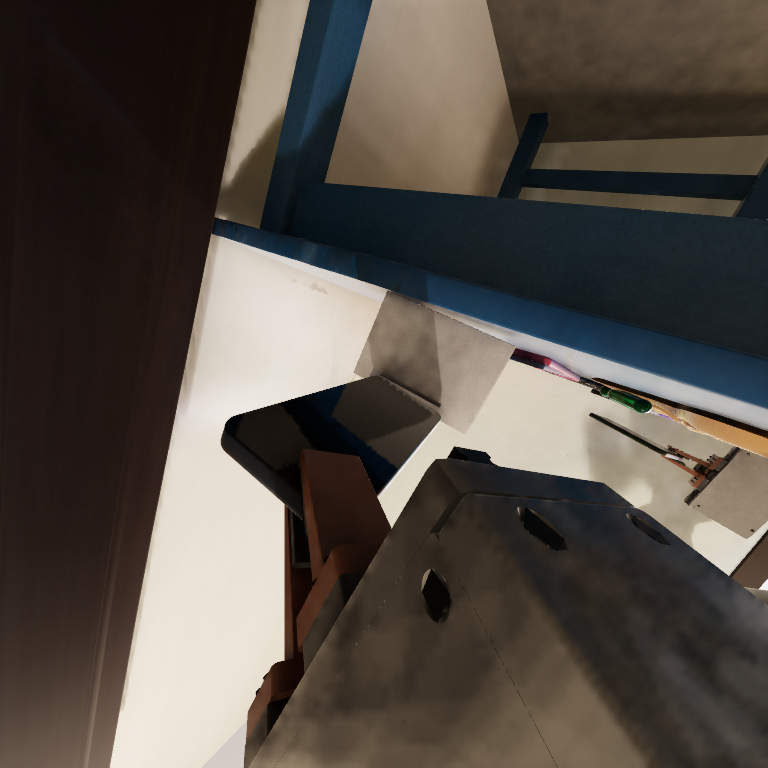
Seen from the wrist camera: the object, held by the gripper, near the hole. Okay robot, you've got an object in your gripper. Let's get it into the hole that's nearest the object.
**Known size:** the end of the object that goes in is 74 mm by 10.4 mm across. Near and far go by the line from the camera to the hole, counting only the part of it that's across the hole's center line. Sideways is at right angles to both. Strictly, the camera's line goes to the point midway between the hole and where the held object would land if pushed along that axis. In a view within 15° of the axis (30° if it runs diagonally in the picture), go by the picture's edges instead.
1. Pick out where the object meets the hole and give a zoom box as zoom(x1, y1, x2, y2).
zoom(200, 280, 500, 580)
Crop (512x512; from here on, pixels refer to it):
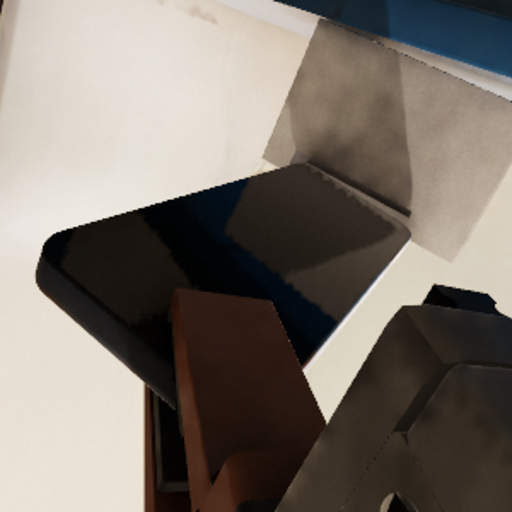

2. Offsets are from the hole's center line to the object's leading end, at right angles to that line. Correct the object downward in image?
No

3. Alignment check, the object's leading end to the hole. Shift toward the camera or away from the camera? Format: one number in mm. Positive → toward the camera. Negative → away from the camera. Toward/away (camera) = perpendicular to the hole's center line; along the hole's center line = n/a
-1

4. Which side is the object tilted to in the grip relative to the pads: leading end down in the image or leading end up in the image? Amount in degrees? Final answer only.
Up, 0.6°

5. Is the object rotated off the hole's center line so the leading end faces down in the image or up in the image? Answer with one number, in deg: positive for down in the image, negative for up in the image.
-1.5

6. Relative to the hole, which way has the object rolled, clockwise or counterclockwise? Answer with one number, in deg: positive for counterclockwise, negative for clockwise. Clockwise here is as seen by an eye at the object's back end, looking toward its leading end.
-3.4

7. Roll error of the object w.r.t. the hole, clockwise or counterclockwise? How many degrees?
Clockwise, 3.4°

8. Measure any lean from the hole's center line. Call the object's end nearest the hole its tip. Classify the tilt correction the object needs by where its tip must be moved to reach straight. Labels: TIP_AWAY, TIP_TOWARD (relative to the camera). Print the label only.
TIP_AWAY

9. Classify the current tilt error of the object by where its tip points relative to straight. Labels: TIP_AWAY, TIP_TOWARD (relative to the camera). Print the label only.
TIP_TOWARD
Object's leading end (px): [353, 202]
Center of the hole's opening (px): [347, 187]
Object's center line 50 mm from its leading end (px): [318, 223]
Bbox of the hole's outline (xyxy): [288, 149, 412, 229]
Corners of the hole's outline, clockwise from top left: [296, 149], [412, 211], [403, 229], [288, 166]
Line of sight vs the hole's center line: 19.2°
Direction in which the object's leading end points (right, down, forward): [0.40, -0.15, 0.90]

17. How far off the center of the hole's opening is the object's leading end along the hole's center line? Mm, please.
Hard to tell at this size: about 0 to 7 mm. A closer look would settle it.
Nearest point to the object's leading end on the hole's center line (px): [346, 188]
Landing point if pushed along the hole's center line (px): [355, 201]
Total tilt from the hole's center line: 3.3°
